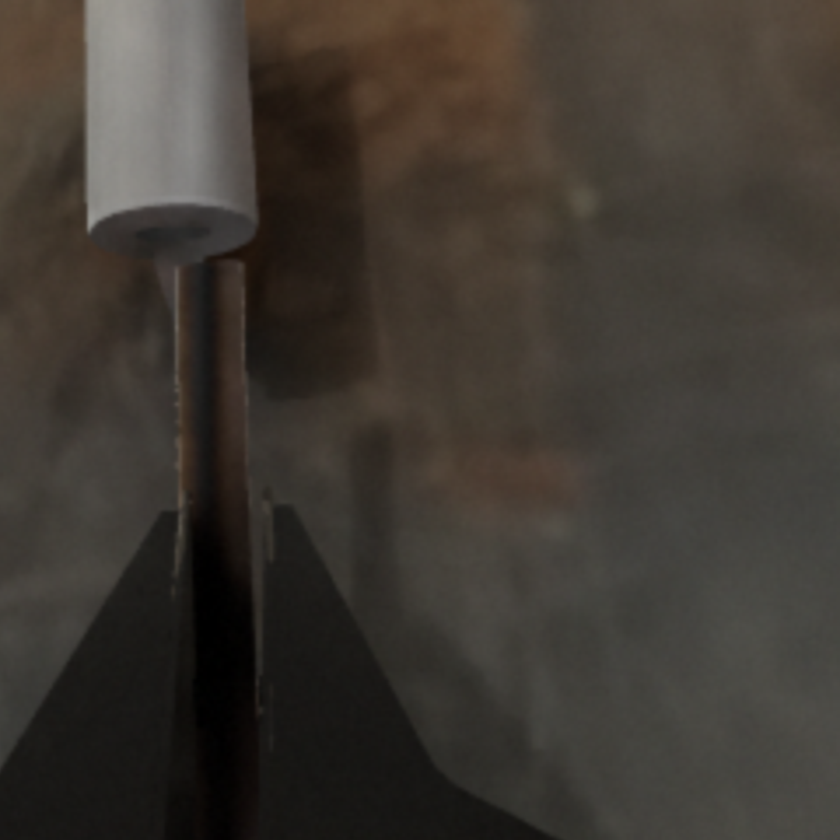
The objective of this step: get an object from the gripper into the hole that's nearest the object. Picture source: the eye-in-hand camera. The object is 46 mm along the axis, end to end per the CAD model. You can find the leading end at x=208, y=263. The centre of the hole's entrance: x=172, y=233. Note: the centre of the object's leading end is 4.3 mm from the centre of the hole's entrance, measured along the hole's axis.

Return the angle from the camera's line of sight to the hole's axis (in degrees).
70.6
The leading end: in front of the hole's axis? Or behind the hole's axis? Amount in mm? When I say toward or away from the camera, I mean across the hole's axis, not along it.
6 mm in front
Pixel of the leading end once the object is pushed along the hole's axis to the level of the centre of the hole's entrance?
x=205, y=205
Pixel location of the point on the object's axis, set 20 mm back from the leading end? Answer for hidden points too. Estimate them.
x=220, y=572
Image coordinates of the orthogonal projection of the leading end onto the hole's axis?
x=174, y=289
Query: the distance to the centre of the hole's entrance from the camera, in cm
9.4 cm
